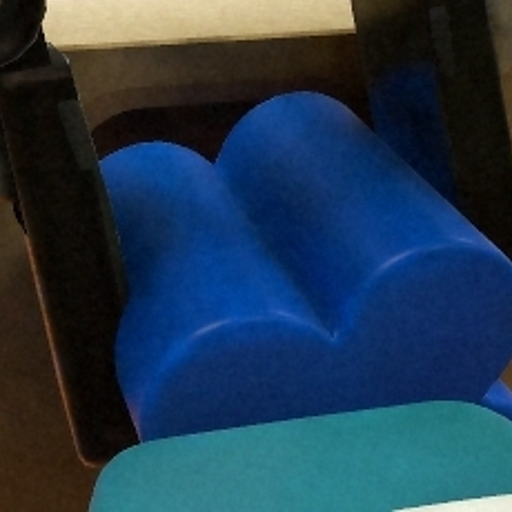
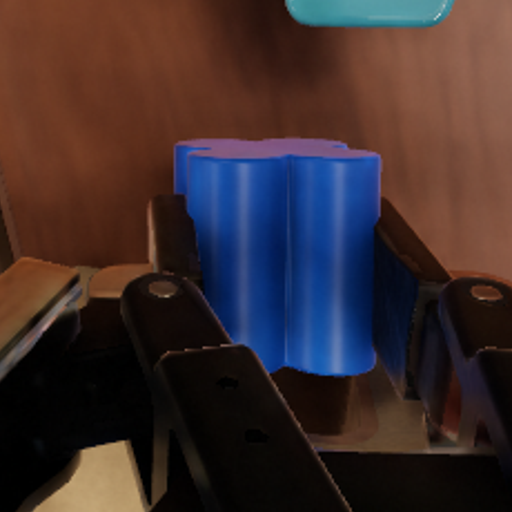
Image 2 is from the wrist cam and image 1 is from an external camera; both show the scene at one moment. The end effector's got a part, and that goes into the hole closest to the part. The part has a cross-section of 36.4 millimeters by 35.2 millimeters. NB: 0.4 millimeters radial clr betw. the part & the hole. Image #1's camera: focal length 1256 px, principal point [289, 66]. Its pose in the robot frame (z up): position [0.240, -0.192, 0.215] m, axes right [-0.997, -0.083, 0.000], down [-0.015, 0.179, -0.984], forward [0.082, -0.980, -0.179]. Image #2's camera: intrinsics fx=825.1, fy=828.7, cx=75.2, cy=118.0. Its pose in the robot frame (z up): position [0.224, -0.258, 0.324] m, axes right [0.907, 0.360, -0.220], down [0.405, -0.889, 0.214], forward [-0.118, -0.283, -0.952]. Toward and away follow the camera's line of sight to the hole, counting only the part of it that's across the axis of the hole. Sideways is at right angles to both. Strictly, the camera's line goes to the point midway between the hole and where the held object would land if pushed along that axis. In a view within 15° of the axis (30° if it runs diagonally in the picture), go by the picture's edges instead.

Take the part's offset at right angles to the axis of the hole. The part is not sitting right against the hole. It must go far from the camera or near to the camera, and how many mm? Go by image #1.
Far from the camera, by 1.4 mm.
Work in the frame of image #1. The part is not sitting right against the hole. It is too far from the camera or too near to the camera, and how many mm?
Too near to the camera, by 1.4 mm.
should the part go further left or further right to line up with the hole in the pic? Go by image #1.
further left
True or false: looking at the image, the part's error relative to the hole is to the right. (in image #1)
True
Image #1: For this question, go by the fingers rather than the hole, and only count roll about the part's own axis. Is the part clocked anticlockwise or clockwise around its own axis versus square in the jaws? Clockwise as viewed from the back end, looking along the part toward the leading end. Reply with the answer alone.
Anticlockwise
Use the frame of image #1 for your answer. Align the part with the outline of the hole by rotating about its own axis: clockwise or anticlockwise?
Clockwise
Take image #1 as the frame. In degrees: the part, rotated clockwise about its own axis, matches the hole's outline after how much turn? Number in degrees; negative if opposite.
+14
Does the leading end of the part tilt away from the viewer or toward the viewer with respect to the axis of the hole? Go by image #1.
Toward
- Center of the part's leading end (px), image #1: [235, 252]
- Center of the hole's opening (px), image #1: [220, 245]
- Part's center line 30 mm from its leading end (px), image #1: [323, 391]
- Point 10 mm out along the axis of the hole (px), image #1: [237, 272]
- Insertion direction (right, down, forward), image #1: [-0.24, -0.17, 0.96]
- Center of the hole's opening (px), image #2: [264, 376]
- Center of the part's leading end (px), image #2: [268, 344]
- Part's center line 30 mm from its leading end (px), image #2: [270, 196]
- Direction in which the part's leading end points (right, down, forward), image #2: [0.00, 1.00, 0.07]
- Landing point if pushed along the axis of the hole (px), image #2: [263, 380]
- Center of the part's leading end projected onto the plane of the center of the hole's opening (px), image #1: [222, 231]
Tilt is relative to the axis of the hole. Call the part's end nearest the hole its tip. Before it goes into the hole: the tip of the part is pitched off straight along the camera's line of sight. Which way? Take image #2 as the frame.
Toward the lens
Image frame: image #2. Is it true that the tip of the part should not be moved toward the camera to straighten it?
Yes
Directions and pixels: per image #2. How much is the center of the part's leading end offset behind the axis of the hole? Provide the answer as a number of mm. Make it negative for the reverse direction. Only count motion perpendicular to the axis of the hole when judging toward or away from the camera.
-1.7
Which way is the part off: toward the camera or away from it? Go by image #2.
Toward the camera, 1.7 mm.
